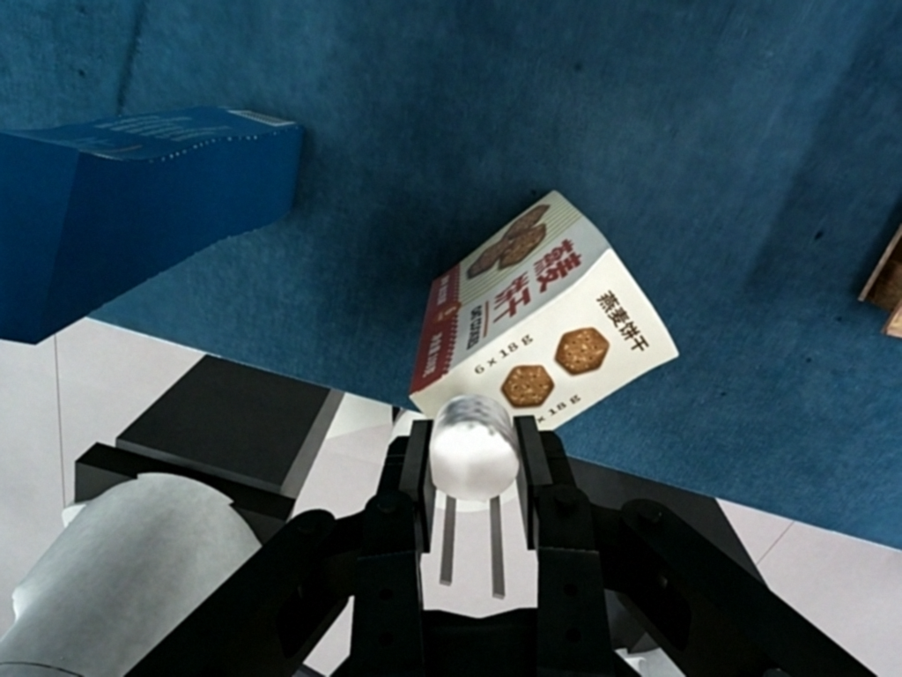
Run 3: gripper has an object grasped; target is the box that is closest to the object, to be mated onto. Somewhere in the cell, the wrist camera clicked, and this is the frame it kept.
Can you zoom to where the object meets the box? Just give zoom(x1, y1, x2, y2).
zoom(360, 230, 670, 540)
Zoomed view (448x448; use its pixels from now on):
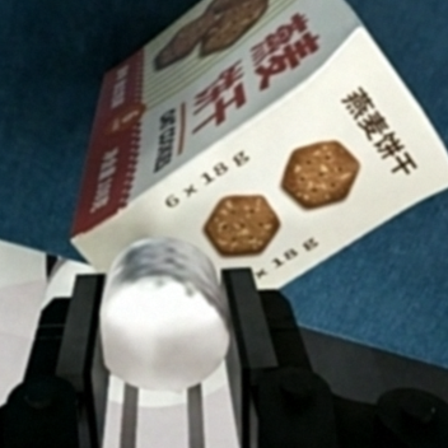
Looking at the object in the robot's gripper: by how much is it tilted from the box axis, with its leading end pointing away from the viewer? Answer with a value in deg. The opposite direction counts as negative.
0
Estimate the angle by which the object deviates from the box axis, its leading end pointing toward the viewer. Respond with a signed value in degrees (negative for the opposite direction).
0
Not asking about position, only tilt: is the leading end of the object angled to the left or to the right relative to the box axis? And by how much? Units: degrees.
1 deg right
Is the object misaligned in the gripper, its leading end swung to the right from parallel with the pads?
yes
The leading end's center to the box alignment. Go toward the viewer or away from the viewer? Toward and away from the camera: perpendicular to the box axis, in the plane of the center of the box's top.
away
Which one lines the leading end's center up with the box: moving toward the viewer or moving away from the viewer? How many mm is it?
8.9 mm away
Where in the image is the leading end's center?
(163, 281)
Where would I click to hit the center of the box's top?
(221, 241)
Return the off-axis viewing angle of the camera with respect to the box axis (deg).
32
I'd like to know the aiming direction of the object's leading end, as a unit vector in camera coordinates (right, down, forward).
[0.06, -0.43, 0.90]
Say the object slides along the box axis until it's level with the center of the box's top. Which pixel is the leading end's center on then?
(164, 215)
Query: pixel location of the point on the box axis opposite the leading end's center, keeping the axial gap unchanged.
(229, 310)
